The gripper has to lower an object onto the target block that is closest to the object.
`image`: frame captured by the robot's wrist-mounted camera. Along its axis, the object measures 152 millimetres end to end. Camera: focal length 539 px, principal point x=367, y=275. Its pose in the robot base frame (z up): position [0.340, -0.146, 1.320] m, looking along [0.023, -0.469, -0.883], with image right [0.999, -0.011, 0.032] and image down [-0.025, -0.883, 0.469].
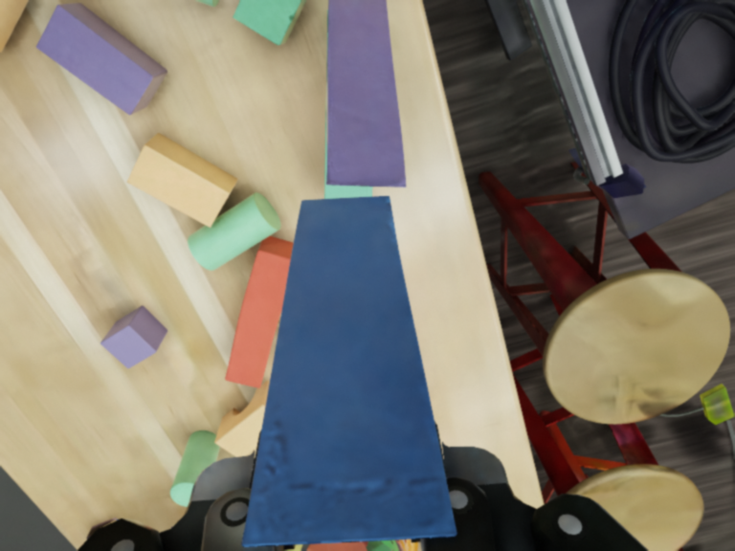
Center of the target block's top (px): x=349, y=172
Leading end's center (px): x=349, y=276
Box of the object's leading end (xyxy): [301, 194, 390, 346]
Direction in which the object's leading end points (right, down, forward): [-0.03, -0.48, 0.87]
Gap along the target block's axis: 179.6 mm
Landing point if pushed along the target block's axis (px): x=348, y=162
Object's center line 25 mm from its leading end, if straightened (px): x=349, y=305
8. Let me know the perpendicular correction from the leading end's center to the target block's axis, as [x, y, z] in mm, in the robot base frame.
[0.1, -8.1, 0.0]
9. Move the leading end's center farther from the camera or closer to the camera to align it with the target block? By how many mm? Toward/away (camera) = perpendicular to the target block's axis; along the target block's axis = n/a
8.1 mm farther
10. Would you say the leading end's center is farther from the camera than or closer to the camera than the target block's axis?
Closer
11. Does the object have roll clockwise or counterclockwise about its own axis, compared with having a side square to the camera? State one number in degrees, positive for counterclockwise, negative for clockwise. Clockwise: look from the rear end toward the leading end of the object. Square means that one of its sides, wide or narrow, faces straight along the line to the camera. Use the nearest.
2.1
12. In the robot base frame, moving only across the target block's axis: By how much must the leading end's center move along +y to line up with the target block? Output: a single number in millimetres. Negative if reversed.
-8.1
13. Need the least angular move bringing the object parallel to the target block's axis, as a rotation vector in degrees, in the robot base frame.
[-1, 0, 0]
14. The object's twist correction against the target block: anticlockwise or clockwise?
The twist correction is clockwise.
